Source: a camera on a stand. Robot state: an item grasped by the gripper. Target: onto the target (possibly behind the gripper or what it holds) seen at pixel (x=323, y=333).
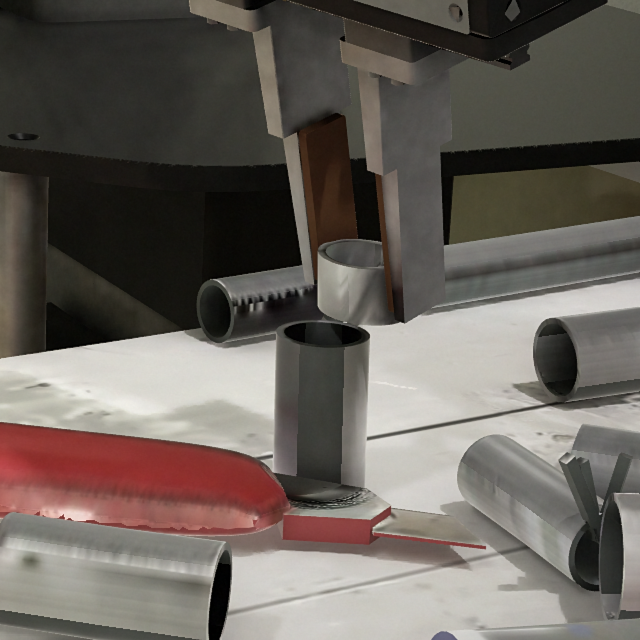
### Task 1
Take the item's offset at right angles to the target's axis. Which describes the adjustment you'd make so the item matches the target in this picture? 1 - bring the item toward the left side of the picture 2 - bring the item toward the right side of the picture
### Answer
1

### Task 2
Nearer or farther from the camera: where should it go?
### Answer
nearer

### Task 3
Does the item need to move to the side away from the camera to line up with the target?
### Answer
No

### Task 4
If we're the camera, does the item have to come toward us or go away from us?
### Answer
toward us

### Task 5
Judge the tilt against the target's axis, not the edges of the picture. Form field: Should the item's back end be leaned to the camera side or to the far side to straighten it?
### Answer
The back end should be leaned 5° to the far side.

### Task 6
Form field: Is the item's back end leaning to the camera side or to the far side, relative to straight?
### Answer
The back end leans 5° to the camera side.

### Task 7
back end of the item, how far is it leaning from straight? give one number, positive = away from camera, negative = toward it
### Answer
-5°
